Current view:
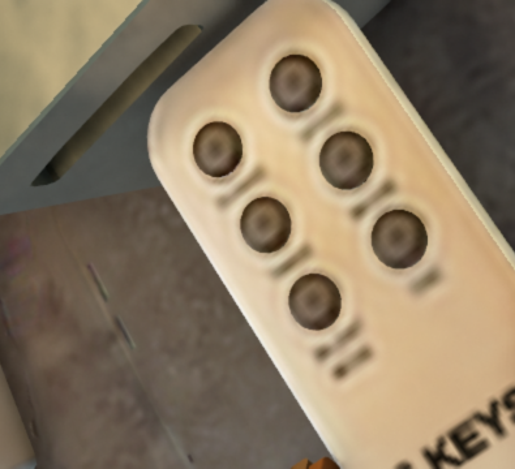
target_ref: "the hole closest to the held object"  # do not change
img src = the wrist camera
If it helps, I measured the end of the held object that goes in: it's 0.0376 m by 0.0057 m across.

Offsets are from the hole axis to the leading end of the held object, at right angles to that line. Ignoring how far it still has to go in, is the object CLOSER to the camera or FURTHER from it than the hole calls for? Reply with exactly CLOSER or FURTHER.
CLOSER
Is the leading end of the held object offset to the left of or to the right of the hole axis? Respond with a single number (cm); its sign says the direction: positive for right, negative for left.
1.8
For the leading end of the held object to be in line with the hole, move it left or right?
left
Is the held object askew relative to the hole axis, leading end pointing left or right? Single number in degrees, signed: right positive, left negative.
1
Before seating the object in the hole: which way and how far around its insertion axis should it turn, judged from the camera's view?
counterclockwise 7°
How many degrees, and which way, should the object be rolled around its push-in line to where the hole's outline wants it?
7° counterclockwise.
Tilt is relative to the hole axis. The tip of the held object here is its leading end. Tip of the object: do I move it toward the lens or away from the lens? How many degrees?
Toward the lens, 2°
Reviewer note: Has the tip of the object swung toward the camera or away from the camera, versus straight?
The tip has swung 2° away from the camera.
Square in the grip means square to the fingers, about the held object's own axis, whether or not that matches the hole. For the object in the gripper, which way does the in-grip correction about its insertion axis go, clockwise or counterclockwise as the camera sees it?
counterclockwise
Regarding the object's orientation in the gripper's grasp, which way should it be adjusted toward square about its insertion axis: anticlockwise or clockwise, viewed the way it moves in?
Anticlockwise
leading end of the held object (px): x=218, y=48
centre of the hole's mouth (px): x=112, y=109
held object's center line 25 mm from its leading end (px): x=310, y=188
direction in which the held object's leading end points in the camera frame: [-0.55, -0.82, 0.16]
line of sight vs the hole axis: 68°
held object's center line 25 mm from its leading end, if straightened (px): x=314, y=188
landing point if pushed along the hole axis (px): x=208, y=34
